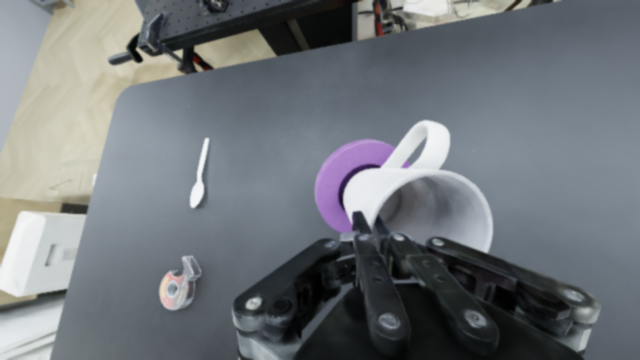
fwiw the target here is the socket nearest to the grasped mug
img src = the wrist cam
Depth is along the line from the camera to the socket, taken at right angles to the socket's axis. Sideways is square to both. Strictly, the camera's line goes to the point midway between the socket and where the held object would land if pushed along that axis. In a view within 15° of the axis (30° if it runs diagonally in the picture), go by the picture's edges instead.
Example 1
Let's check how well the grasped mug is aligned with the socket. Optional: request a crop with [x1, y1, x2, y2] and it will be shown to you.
[310, 140, 520, 350]
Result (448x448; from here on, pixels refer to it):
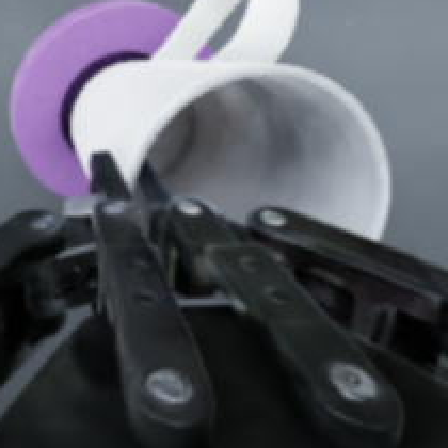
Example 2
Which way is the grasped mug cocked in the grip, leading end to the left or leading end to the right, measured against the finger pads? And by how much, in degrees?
4° left
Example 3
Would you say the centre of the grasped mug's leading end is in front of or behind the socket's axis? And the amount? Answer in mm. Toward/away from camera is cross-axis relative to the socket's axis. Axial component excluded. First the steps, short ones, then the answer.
Leading end at [132, 123], socket at [120, 111]
Gap along the axis ≈ 12.0 mm
Pushed straight in, it lands at [124, 114]
Its miss has a component of 4.9 px away from the viewer
Scale that way ≈ 1.51 px/mm
Offset = 4.9 / 1.51 = 3.2 mm
Final answer: 3.2 mm behind
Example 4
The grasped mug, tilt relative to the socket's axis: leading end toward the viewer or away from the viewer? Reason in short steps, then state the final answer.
If it were straight, the grasped mug would be seen about 33° from end-on
It's seen about 20° from end-on
Its rear end leans 33 - 20 = 13° toward the viewer, so its leading end points away from the viewer
Final answer: Away
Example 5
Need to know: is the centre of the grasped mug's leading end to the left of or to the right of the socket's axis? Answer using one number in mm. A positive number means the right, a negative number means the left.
0.2
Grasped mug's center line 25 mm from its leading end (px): [147, 133]
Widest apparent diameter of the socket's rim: 126 px
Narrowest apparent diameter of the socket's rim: 108 px
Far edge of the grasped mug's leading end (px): [174, 165]
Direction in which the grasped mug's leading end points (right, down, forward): [-0.08, -0.12, 0.99]
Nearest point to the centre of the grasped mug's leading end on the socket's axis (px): [128, 119]
